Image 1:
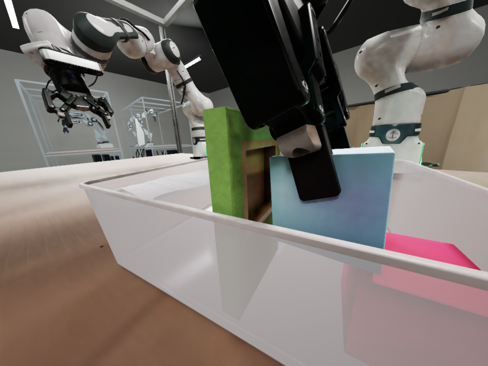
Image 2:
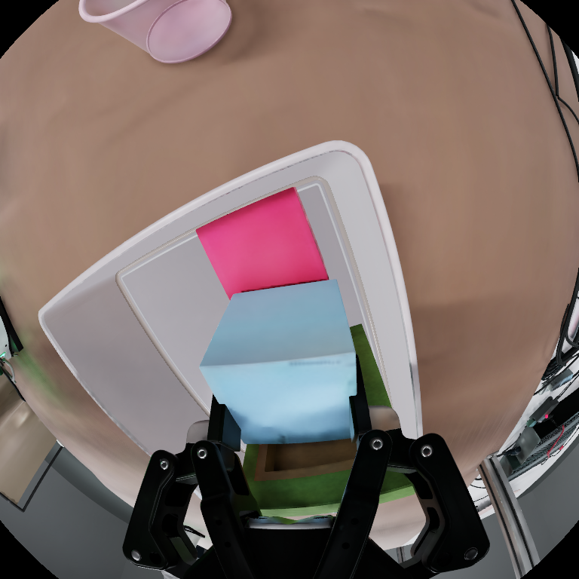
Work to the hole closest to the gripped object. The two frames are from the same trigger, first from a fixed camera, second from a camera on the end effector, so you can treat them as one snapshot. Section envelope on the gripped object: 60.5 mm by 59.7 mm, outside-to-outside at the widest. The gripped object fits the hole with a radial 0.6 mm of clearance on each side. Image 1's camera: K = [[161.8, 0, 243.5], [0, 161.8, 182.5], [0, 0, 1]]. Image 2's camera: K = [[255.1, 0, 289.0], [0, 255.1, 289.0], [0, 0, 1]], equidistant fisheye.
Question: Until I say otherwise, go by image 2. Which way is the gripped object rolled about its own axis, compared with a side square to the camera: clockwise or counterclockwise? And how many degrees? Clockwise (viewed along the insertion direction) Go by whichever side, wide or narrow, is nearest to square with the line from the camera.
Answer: 12.3° clockwise
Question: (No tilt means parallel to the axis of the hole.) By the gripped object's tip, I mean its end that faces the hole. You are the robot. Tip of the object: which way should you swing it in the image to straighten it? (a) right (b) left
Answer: a
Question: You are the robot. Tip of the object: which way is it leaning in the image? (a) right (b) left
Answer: b
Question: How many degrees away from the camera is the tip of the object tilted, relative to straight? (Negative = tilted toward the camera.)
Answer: 7.1°
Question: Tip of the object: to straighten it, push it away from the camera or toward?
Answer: Toward
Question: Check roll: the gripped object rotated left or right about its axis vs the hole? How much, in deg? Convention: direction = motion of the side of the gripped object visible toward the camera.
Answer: 1.3° left
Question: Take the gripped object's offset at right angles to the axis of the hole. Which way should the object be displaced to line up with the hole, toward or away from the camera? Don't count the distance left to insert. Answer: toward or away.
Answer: toward
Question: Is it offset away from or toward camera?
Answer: Away
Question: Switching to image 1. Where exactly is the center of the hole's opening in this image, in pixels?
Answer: (263, 183)
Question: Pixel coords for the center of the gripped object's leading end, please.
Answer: (289, 189)
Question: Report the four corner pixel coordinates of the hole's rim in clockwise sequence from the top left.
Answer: (245, 150), (275, 145), (274, 203), (248, 231)
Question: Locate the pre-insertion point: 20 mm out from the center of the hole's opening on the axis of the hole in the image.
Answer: (286, 185)
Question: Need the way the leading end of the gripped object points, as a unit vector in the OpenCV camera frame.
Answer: [-0.77, -0.08, 0.63]
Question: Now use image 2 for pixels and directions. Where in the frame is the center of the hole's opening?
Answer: (313, 424)
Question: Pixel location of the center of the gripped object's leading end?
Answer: (300, 399)
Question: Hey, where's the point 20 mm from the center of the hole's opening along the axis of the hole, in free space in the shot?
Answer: (303, 406)
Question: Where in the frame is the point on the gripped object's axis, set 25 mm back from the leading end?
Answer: (292, 371)
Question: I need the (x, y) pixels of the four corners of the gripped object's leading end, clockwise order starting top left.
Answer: (258, 368), (344, 359), (357, 437), (243, 444)
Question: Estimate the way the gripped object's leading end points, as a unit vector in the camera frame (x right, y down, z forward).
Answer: [0.18, 0.88, 0.44]
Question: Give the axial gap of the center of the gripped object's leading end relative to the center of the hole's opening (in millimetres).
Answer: 22.0
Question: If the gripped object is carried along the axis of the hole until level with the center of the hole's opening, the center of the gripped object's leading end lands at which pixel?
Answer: (311, 420)
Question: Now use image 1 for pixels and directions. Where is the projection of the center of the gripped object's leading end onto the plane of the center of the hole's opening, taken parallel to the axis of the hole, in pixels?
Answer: (264, 187)
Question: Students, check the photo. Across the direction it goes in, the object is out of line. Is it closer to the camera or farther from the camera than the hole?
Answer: Farther
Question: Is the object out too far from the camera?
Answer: Yes
